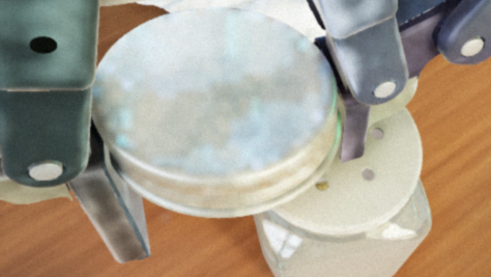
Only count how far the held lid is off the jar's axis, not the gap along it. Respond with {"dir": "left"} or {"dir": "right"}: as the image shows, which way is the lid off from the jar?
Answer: {"dir": "left"}
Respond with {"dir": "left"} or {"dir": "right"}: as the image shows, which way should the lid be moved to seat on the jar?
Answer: {"dir": "right"}
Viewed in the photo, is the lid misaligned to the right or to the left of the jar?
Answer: Left
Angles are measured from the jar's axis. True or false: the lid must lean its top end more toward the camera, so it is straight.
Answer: True
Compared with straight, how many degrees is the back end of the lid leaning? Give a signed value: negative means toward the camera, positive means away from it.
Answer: +13°
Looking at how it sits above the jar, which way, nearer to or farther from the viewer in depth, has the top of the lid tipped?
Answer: Away from the viewer
